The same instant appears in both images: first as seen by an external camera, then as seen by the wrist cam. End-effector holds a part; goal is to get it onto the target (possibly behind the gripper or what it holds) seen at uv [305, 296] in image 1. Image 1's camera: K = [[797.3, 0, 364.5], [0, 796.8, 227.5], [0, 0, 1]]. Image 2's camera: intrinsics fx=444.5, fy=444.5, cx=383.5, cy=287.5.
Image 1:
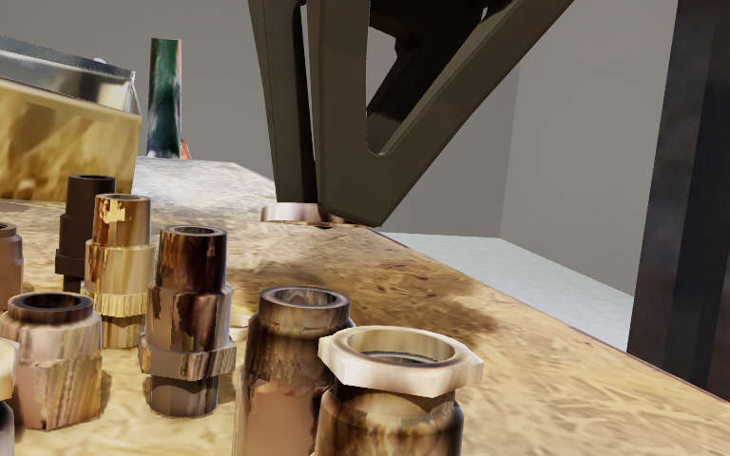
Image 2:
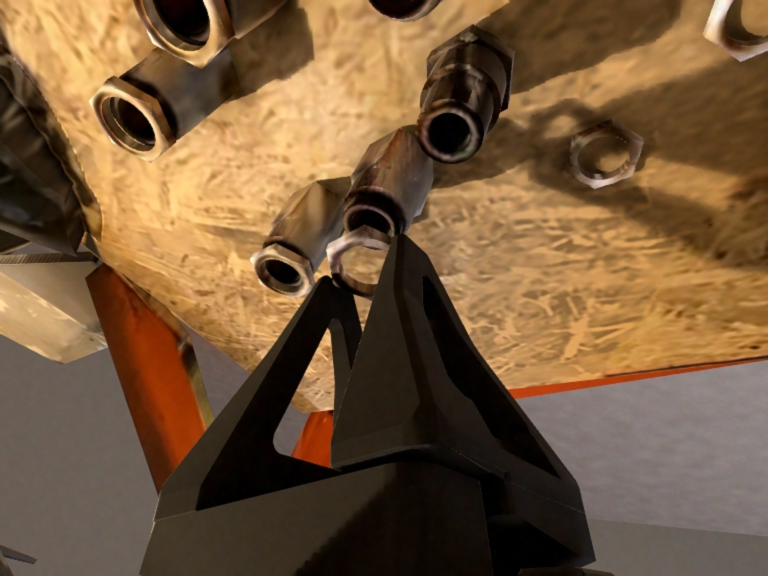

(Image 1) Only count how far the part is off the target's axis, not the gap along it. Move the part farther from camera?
No
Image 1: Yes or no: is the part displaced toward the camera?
No
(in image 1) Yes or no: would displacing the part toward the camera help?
Yes
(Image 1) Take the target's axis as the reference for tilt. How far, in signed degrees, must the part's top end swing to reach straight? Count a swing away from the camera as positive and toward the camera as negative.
-10.9°
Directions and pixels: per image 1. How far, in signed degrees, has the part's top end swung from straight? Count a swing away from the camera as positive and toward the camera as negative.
+10.9°
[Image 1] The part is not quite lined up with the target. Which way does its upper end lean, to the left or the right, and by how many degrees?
To the left, 1.7°
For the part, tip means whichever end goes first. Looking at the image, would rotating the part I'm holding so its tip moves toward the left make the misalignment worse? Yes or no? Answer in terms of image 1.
No
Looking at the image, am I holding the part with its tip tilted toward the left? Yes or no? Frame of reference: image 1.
No
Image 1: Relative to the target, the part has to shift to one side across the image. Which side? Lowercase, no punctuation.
left
